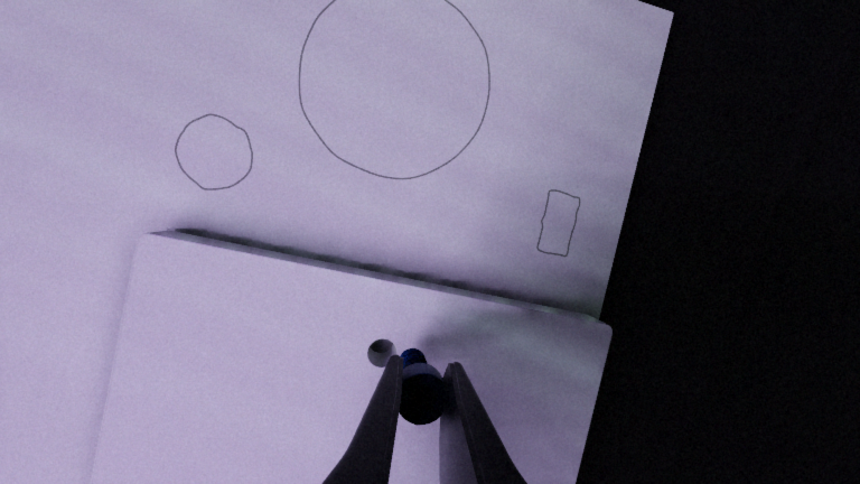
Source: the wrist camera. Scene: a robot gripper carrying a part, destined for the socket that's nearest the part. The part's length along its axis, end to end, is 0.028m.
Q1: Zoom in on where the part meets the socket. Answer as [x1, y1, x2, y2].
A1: [350, 310, 470, 430]
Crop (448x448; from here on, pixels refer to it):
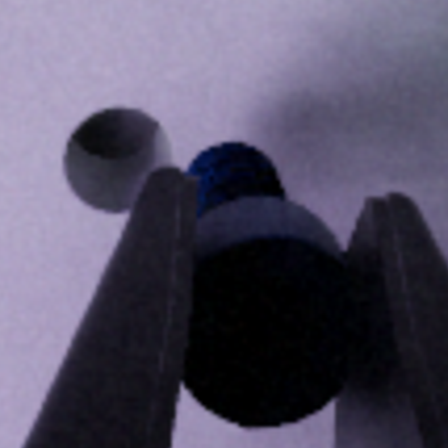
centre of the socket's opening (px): [119, 160]
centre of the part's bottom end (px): [229, 189]

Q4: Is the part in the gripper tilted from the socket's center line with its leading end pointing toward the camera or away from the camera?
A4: away

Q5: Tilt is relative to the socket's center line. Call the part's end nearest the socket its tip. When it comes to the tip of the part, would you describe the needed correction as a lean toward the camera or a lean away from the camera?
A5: Toward
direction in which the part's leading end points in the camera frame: [-0.13, -0.05, 0.99]
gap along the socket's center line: 9.3 mm
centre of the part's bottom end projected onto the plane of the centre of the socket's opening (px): [218, 150]
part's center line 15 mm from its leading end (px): [248, 258]
